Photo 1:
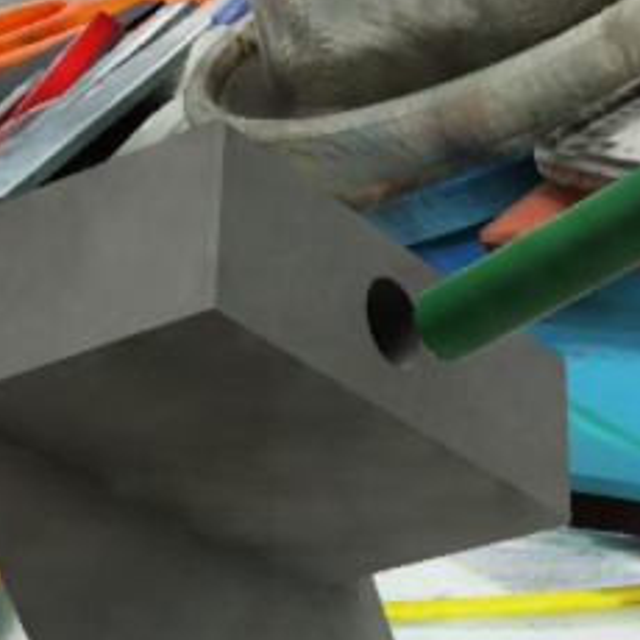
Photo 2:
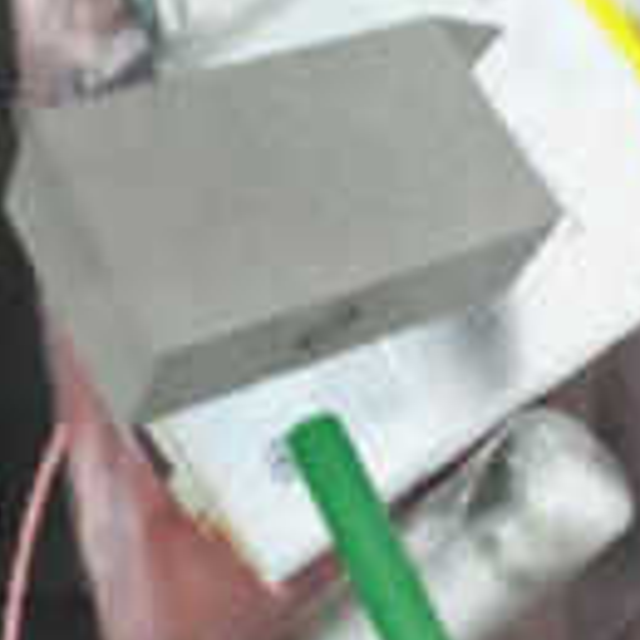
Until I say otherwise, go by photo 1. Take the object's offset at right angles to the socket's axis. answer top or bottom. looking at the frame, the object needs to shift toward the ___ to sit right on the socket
top
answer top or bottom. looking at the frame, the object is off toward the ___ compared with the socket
bottom
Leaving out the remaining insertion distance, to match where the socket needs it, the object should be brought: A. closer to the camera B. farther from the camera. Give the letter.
B
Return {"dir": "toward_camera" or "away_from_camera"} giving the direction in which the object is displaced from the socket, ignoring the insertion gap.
{"dir": "toward_camera"}
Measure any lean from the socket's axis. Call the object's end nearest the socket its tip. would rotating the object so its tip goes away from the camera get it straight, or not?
no
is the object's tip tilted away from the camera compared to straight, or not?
yes
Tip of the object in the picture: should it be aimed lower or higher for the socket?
higher
